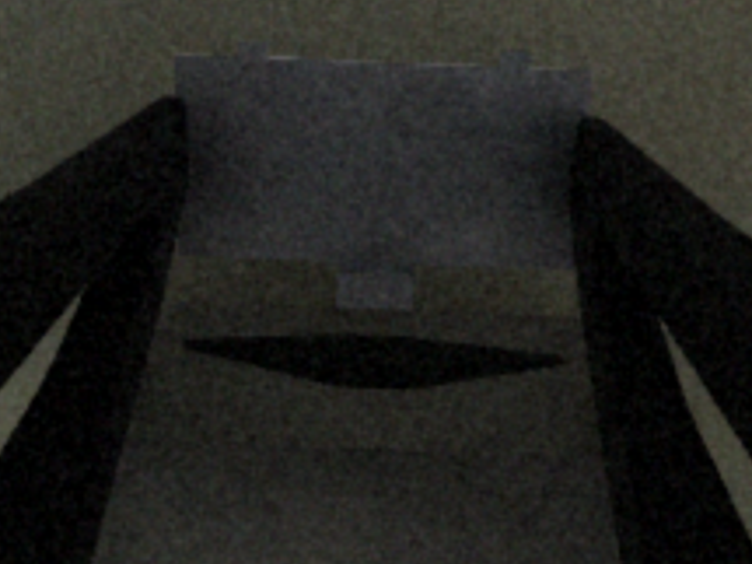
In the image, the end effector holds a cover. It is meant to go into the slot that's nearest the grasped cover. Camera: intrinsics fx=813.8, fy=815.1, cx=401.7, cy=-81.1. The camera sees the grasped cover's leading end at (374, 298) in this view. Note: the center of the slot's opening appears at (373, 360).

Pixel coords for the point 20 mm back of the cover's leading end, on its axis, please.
(379, 172)

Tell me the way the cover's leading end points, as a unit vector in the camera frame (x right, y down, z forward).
[-0.04, 0.98, 0.20]

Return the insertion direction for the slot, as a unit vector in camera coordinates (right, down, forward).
[-0.05, 0.96, 0.28]

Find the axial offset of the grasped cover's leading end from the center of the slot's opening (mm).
21.3

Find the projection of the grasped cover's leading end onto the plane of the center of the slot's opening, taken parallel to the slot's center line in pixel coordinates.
(369, 413)

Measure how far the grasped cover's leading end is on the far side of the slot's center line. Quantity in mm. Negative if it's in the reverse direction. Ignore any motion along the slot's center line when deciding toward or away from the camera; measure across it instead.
-10.1

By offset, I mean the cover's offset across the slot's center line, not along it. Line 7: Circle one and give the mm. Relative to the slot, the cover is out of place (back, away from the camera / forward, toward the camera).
Forward, toward the camera, 10.1 mm

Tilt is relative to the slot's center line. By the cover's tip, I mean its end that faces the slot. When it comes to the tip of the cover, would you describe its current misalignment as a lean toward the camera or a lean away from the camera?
Toward

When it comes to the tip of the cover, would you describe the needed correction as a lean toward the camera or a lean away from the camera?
Away
